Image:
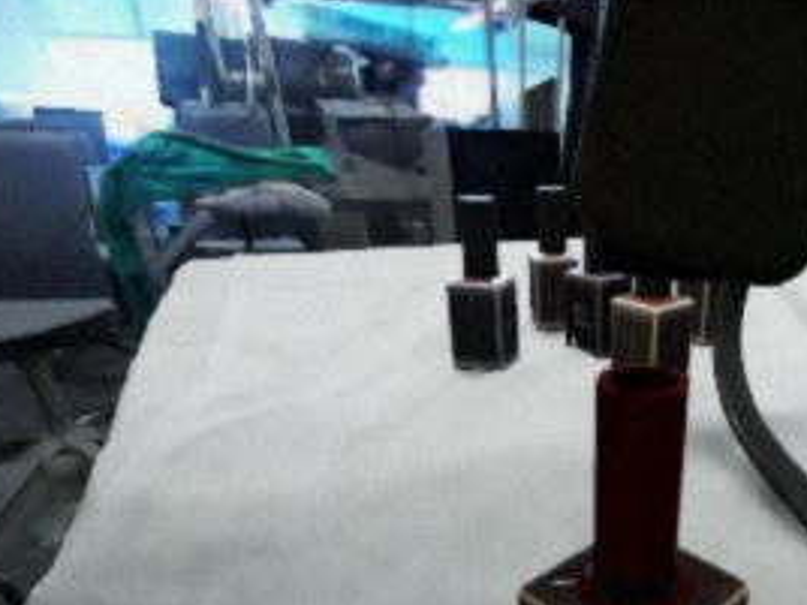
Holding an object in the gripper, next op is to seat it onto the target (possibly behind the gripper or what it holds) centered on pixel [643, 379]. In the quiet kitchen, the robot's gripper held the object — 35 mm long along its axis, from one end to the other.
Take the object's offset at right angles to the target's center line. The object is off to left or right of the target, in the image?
Right
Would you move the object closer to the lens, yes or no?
No
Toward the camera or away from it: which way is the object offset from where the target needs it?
Toward
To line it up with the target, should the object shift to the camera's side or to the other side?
the other side
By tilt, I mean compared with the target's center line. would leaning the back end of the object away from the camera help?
no
